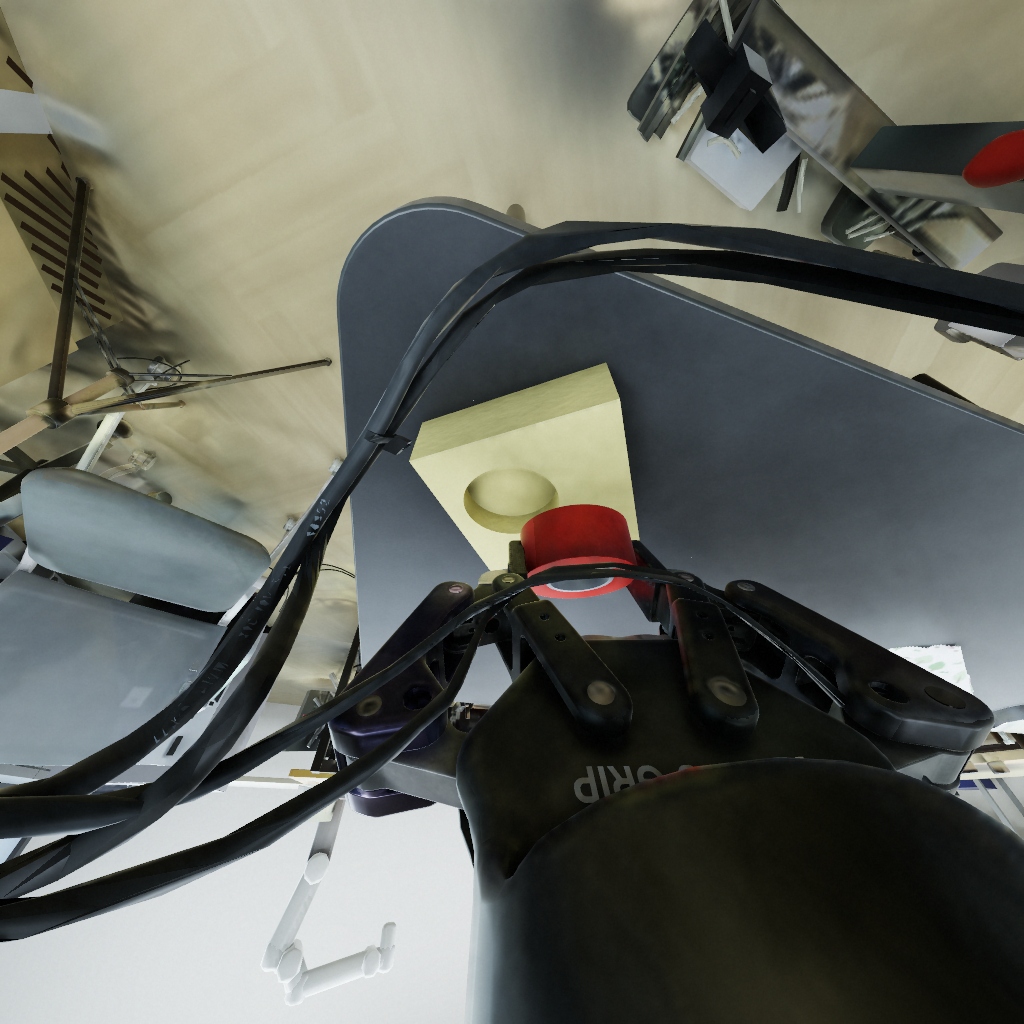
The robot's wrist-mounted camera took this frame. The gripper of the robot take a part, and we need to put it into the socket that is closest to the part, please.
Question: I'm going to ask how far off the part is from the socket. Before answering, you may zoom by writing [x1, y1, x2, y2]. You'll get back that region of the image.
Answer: [340, 350, 680, 690]
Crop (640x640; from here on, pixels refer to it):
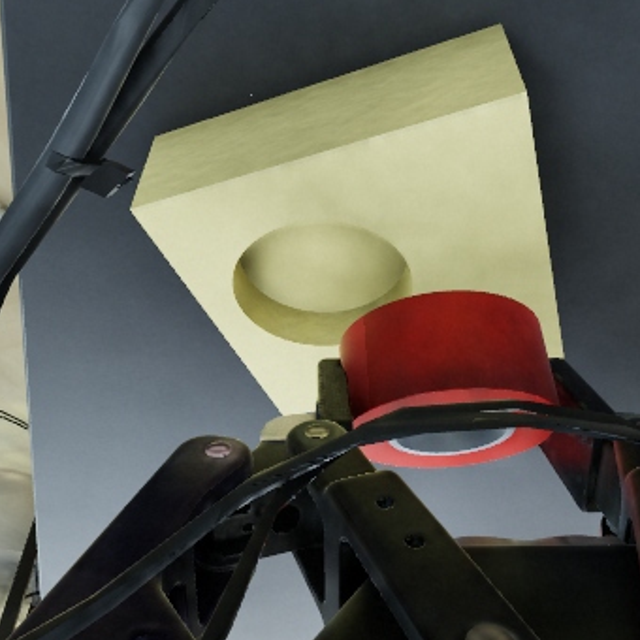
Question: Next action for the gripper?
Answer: Swing the part's rear end 10° nearer to the camera, pivoting on its leading end. Shift the part 31 mm to the left and 3 mm further from the camera. Then guide it straight in.
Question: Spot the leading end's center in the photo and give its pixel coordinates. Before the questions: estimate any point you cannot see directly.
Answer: [437, 344]
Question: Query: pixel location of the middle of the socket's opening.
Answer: [322, 289]
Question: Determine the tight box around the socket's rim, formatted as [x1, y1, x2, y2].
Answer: [232, 220, 412, 345]
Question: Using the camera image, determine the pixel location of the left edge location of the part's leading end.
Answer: [339, 351]
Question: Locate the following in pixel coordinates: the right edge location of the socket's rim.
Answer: [412, 285]
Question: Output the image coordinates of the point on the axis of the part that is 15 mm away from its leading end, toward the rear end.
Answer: [445, 397]
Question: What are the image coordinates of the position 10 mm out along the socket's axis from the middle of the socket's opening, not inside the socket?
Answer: [321, 315]
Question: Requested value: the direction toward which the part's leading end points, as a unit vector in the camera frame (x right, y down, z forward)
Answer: [-0.03, -0.85, 0.53]
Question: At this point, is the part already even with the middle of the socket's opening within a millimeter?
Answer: no
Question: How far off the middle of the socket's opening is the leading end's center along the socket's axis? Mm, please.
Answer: 25 mm
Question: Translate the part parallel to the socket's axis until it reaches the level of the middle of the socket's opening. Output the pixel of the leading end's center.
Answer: [429, 276]
